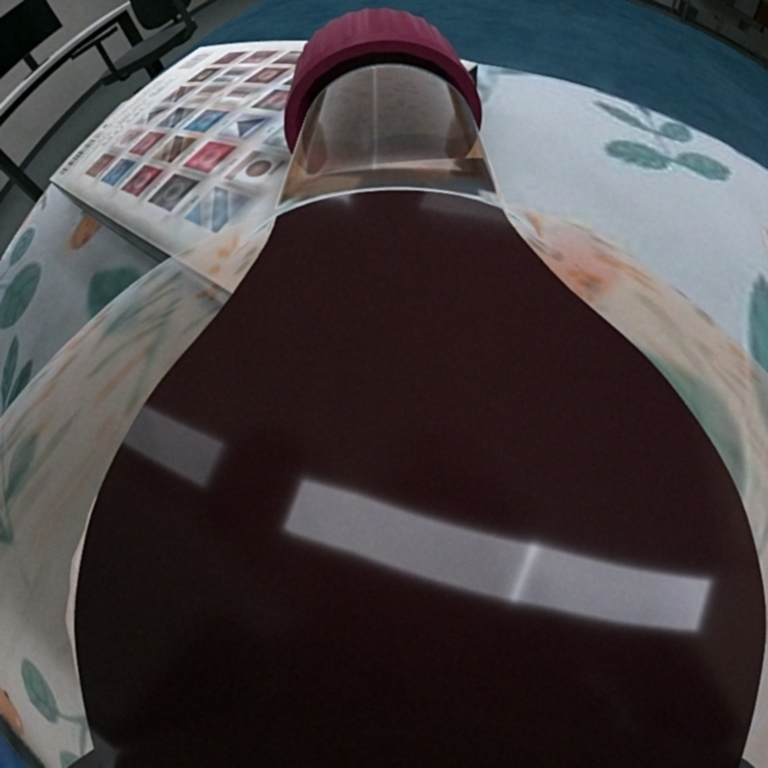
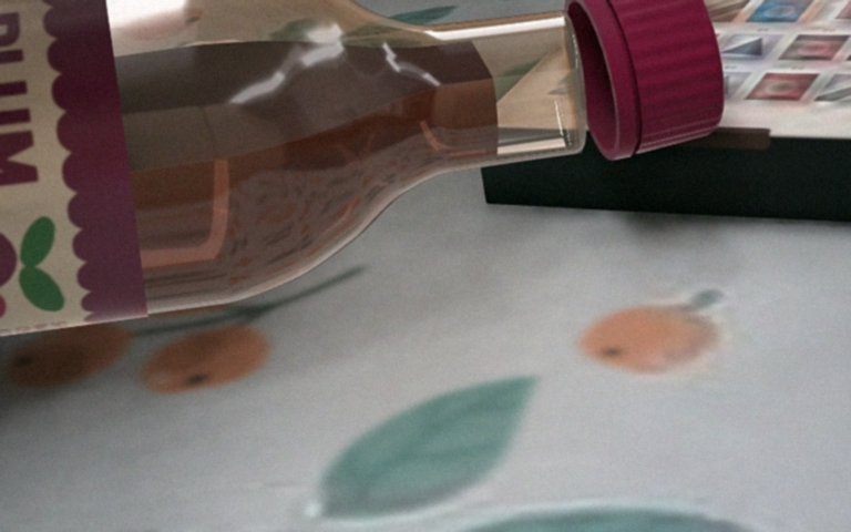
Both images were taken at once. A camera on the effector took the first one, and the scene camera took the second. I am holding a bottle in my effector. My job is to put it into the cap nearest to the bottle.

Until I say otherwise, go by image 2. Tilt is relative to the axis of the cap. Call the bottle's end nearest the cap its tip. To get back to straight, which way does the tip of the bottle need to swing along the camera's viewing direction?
Away from the camera
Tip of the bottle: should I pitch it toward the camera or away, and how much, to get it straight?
Away, 1.6°
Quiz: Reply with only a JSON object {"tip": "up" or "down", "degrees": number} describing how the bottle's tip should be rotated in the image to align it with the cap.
{"tip": "up", "degrees": 6.8}
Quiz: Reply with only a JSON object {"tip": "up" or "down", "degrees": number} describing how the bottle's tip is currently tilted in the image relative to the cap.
{"tip": "down", "degrees": 6.8}
